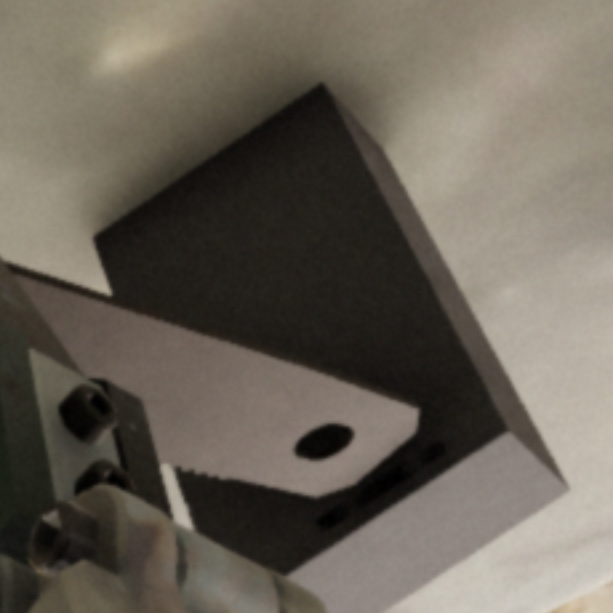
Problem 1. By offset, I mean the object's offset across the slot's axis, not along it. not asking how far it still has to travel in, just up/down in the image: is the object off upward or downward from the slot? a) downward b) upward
b
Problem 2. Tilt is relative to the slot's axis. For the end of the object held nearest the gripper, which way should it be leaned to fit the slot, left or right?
right
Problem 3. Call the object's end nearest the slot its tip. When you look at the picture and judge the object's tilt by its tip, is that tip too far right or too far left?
The tip is too far right.
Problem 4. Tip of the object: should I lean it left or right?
Left.
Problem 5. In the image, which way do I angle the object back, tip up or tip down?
Tip down
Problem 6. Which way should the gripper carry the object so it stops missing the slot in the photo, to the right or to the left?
It should carry it to the left.
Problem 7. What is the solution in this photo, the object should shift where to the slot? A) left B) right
A
